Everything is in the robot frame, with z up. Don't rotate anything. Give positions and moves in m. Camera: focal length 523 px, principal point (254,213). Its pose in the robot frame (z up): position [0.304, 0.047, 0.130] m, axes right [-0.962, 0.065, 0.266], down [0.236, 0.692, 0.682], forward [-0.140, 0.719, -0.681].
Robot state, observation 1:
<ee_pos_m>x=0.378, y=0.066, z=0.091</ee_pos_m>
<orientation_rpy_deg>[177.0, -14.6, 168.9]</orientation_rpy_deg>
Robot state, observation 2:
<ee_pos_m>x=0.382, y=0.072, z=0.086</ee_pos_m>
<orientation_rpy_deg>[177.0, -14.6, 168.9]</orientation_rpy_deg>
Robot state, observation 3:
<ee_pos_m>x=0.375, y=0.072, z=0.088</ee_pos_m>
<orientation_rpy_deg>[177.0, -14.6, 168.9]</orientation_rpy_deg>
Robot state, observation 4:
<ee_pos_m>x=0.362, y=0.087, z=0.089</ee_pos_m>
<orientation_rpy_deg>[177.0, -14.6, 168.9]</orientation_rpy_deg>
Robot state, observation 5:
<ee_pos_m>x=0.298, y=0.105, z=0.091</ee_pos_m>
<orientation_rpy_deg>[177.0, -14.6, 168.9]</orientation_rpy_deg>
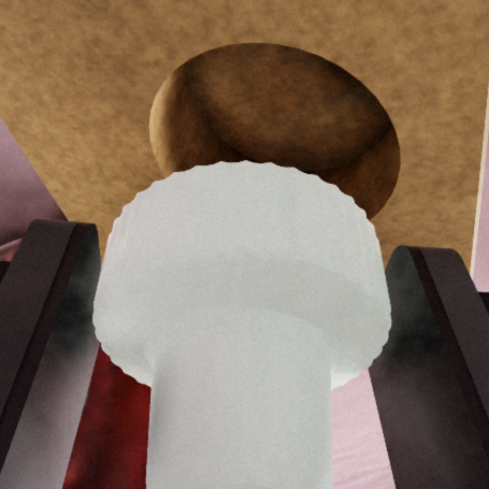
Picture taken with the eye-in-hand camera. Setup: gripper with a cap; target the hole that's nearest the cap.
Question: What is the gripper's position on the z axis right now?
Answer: 0.091 m
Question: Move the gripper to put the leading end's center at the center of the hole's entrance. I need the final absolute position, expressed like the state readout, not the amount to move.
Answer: x=0.289, y=0.100, z=0.076
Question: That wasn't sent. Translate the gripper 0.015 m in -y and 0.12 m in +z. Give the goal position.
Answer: x=0.298, y=0.090, z=0.211
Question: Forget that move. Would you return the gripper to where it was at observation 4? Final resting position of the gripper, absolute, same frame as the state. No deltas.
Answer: x=0.362, y=0.087, z=0.089
